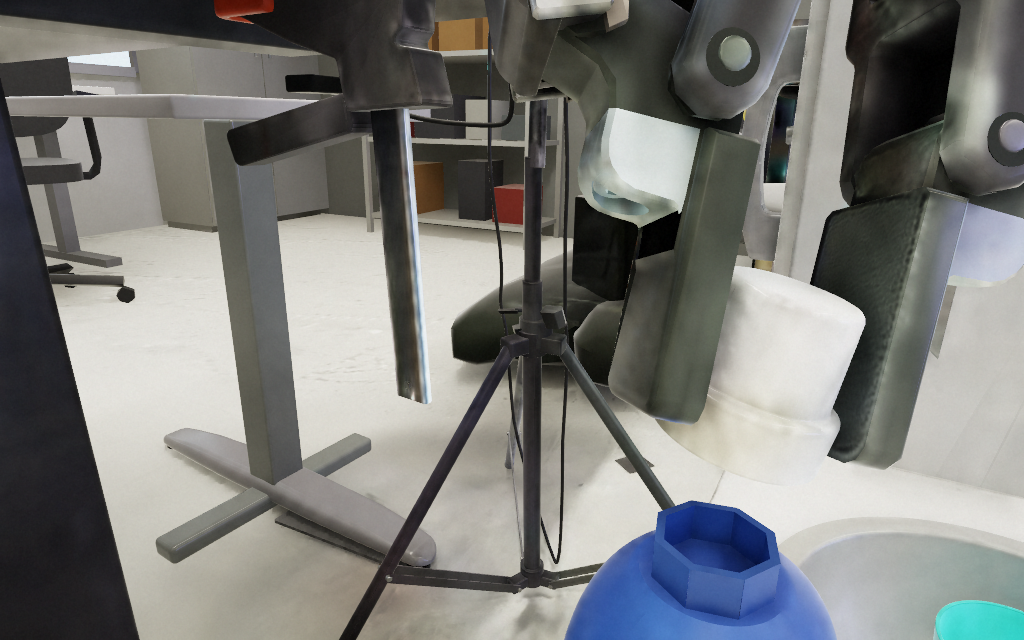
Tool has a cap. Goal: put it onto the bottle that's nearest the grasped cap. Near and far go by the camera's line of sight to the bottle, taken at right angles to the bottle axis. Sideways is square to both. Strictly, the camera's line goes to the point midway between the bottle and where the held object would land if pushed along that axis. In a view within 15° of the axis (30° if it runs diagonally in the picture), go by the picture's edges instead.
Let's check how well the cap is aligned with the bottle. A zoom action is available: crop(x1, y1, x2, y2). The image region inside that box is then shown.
crop(500, 170, 970, 640)
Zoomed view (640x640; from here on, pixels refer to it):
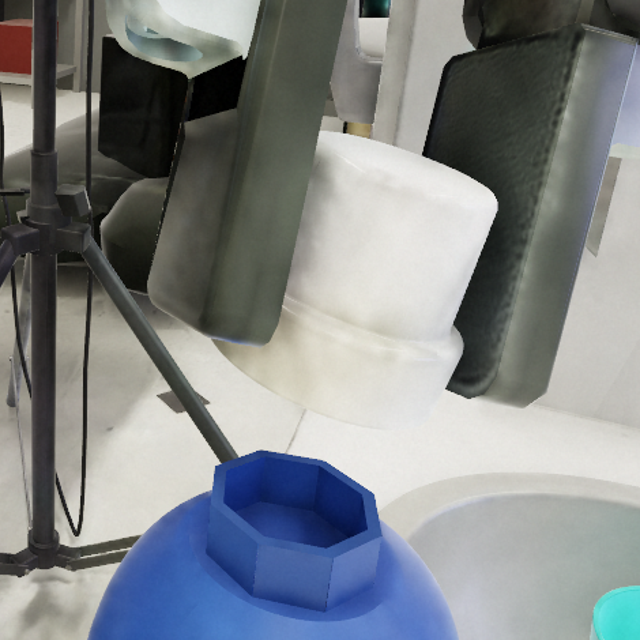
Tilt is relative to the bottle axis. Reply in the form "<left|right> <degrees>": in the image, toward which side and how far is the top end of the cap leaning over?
right 14
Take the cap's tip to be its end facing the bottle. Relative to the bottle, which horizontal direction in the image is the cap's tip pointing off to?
Left
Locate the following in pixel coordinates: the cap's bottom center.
(312, 361)
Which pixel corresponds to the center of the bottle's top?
(293, 498)
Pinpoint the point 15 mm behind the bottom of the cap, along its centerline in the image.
(366, 238)
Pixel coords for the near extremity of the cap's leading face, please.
(308, 412)
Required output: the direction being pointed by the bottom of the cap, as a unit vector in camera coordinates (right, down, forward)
[-0.26, 0.91, 0.32]
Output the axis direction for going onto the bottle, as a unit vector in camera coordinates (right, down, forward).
[-0.01, 0.95, 0.31]
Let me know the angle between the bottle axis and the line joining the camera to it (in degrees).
55
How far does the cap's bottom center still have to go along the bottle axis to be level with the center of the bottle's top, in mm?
17.8 mm
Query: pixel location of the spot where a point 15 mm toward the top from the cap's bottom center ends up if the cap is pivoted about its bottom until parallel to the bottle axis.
(330, 232)
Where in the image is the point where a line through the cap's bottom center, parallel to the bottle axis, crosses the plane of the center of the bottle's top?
(294, 498)
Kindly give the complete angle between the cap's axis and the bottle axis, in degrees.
14
